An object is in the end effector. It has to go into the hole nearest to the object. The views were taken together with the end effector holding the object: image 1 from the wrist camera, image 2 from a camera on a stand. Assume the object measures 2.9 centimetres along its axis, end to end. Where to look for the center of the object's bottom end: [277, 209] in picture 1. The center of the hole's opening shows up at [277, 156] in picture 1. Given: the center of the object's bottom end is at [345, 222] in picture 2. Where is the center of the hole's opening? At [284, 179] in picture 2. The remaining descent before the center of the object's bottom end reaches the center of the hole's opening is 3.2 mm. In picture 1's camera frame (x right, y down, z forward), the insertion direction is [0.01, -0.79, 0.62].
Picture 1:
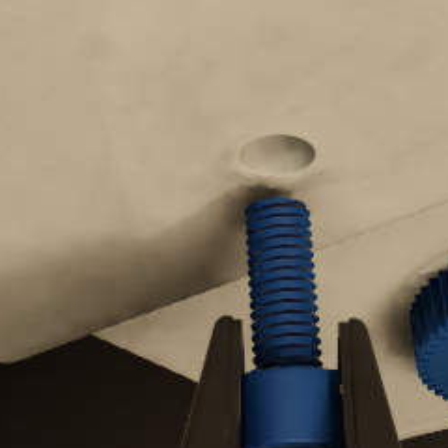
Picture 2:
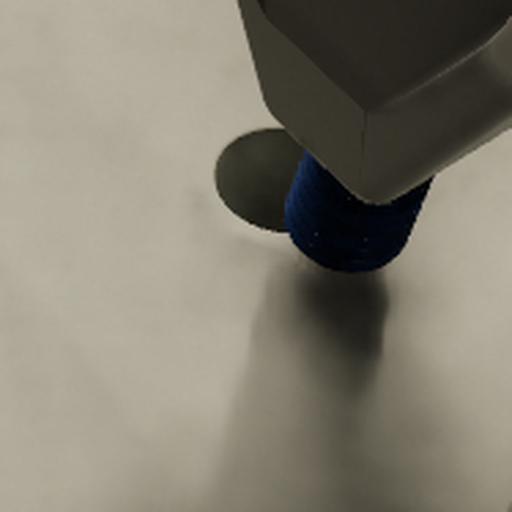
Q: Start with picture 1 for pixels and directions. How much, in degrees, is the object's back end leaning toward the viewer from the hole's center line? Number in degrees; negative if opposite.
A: -9
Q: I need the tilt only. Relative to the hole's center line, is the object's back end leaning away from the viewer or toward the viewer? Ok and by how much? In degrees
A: Away, 9 degrees
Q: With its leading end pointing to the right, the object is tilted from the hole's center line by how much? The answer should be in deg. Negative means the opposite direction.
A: -1
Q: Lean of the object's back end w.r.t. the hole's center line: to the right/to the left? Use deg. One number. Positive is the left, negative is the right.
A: -1
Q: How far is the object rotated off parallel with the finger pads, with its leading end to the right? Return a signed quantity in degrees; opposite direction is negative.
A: -4
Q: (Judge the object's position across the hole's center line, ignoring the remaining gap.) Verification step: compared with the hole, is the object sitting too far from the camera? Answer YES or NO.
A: YES
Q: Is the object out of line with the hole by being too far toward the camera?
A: No
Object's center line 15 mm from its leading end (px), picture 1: [285, 330]
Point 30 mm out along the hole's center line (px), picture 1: [291, 402]
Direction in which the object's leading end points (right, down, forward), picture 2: [-0.25, 0.53, 0.81]
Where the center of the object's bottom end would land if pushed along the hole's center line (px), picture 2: [339, 255]
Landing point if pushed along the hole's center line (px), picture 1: [276, 187]
